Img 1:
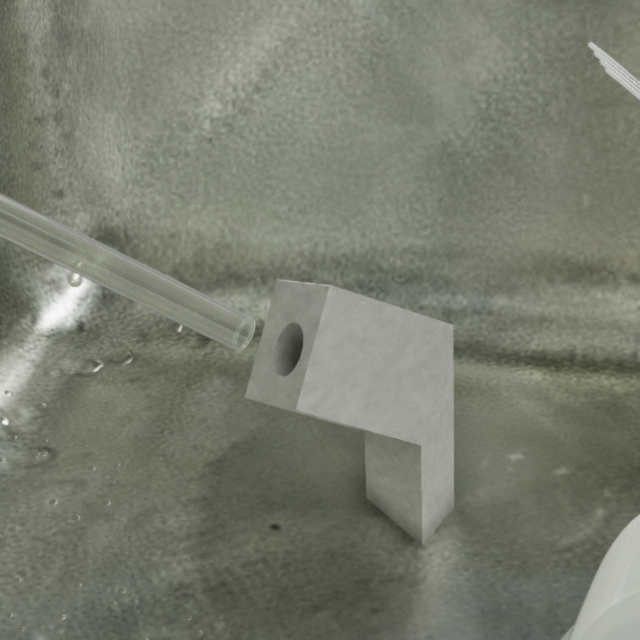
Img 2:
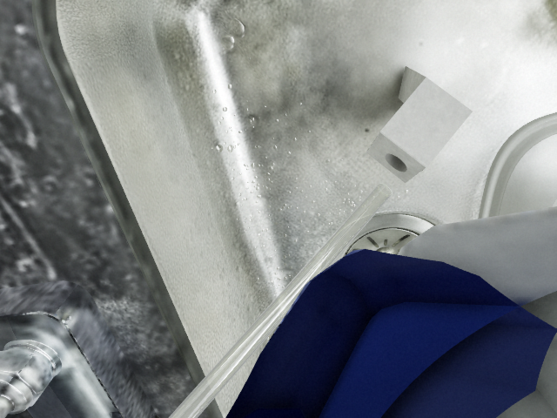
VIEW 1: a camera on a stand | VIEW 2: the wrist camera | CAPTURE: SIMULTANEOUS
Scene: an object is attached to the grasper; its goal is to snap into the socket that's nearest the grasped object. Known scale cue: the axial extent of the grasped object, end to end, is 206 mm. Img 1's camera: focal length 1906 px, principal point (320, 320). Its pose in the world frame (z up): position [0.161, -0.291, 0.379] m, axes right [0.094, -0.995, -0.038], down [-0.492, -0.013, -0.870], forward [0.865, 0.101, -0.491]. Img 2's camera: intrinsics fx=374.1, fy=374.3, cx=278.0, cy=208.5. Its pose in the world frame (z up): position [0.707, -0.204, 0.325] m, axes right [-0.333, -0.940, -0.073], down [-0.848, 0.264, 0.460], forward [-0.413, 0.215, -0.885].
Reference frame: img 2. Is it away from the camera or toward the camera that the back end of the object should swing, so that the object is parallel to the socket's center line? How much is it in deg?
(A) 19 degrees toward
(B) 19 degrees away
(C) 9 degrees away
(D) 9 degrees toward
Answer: C
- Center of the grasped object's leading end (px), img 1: (245, 334)
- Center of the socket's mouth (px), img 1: (288, 349)
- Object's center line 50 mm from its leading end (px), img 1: (87, 257)
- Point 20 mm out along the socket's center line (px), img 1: (226, 330)
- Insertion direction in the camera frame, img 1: [0.83, 0.26, 0.49]
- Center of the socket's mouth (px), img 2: (395, 162)
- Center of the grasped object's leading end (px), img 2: (385, 189)
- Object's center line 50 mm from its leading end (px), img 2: (330, 251)
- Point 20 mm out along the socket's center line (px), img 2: (374, 188)
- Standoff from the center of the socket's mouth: 16.8 mm
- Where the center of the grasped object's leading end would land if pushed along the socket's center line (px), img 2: (402, 168)
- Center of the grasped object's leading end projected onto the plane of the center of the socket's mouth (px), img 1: (297, 350)
